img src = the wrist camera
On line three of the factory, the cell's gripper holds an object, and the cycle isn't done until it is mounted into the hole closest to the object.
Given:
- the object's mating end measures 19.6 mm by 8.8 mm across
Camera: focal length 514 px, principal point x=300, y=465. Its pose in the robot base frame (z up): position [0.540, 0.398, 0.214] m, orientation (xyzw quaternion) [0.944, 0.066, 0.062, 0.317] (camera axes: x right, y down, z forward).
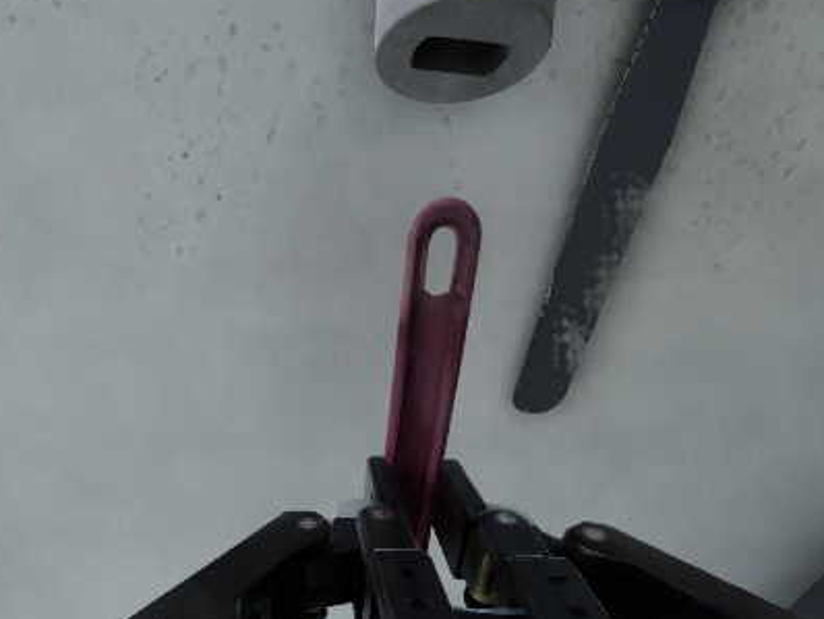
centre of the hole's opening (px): x=459, y=57
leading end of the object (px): x=448, y=196
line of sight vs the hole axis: 60 deg
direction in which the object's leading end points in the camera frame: [0.03, -0.92, -0.38]
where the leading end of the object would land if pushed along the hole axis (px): x=459, y=56
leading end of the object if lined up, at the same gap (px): x=448, y=197
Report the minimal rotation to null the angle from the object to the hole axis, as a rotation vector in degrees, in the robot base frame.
[-14, -2, -2]
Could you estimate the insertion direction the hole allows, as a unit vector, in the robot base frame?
[-0.07, 0.87, -0.49]
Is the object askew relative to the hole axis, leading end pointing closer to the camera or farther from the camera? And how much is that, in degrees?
closer, 14 deg
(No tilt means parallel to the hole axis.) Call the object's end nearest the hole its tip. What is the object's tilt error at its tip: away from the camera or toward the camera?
The tip is off by 14° toward the camera.
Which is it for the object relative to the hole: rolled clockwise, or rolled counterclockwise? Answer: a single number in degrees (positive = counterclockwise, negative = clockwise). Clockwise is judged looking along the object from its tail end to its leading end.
13
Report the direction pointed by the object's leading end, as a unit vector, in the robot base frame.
[-0.11, 0.96, -0.25]
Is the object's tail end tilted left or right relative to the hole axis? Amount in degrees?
left, 3 deg
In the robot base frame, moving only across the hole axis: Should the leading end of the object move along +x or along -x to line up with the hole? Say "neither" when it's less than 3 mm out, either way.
neither
